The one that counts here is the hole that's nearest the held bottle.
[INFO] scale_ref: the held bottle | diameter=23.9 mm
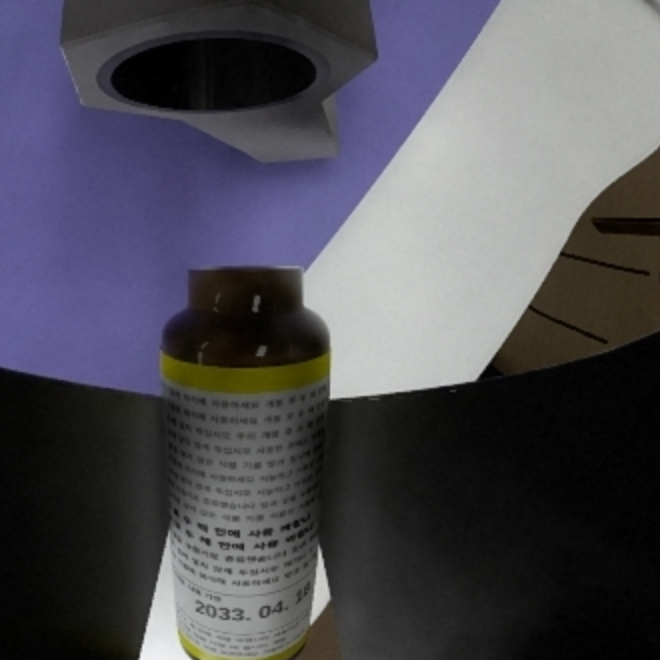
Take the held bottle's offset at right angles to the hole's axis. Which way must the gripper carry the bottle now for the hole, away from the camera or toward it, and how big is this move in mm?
Toward the camera, 1.7 mm.

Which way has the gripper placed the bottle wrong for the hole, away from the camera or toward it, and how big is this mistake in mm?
Away from the camera, 1.7 mm.

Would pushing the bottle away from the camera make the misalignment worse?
Yes

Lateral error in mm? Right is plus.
3.3 mm

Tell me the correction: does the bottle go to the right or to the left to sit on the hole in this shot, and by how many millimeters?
To the left, 3.3 millimeters

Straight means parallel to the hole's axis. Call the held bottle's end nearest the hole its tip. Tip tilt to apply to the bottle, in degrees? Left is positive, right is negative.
+2°

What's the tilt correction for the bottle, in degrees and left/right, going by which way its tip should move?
2° left
